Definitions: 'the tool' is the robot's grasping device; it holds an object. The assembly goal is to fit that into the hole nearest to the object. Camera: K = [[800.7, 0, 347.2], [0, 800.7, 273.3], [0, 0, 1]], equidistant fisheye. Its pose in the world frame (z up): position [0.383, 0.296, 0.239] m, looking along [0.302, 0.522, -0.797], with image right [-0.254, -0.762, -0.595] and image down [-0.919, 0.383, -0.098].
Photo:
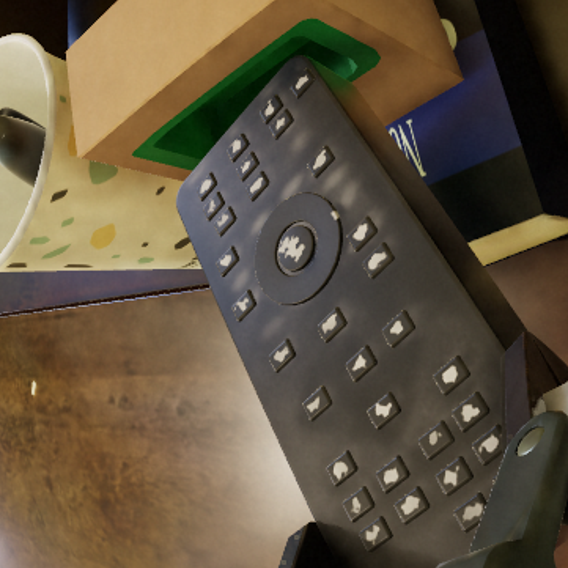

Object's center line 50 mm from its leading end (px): [332, 265]

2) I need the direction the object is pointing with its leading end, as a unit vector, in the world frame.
[0.94, 0.32, -0.12]

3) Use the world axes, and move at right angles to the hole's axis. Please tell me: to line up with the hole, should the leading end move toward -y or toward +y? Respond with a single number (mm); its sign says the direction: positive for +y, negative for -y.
-0.1
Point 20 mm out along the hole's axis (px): [268, 166]

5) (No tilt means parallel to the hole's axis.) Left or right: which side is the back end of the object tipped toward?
Right

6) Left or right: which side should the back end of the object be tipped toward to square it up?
Left
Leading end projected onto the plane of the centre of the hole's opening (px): [252, 105]
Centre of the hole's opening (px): [253, 105]
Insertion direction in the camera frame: [-0.25, -0.92, 0.30]
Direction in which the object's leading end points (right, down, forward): [-0.42, -0.73, 0.55]
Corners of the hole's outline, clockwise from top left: [148, 146], [297, 33], [364, 66], [218, 164]
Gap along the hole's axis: 10.5 mm

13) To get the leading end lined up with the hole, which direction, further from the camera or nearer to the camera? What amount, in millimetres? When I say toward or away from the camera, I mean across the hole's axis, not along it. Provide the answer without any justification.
Further, 0.1 mm

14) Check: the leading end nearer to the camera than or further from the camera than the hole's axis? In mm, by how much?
Nearer, 0.1 mm
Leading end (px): [260, 136]
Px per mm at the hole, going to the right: 3.5

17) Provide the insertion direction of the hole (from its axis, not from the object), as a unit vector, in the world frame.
[1.00, 0.00, 0.00]

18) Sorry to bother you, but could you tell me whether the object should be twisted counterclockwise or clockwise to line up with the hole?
Counterclockwise

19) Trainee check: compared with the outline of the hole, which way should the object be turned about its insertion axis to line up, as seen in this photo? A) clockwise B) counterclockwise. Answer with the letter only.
B

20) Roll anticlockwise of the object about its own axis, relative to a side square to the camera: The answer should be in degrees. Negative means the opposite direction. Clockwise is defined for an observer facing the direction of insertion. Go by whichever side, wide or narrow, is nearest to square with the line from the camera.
+26.4

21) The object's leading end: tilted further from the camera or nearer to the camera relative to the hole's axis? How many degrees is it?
Further, 17.1°

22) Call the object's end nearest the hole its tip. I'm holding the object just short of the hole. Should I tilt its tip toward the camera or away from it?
Toward the camera.
